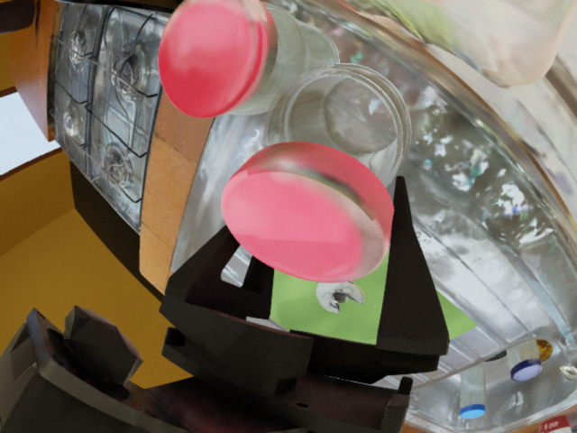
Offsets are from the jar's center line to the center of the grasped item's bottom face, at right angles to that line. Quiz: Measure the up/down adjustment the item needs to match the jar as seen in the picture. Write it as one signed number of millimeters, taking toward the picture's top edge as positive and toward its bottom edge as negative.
+27.7 mm
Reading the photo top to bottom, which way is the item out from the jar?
Toward the bottom
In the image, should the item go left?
No
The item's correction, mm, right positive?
2.2 mm
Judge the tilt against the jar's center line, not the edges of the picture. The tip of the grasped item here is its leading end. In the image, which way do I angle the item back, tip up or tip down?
Tip down
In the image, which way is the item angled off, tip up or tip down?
Tip up
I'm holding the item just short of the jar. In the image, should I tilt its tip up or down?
Down
